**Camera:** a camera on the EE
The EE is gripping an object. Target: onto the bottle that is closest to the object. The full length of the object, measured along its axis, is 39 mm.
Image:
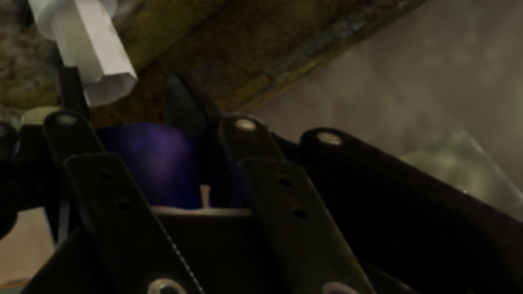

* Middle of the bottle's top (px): [107, 90]
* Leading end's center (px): [133, 145]
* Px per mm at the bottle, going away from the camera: 1.2
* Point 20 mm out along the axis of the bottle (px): [127, 139]
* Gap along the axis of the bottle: 26.7 mm
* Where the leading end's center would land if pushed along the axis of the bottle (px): [104, 74]

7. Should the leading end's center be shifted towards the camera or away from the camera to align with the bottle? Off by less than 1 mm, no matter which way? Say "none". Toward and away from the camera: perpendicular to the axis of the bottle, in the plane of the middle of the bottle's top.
Away

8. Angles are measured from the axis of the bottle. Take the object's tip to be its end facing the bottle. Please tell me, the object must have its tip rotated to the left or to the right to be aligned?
To the left.

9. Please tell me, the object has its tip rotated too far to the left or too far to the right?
Too far to the right.
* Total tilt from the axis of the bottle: 15.9°
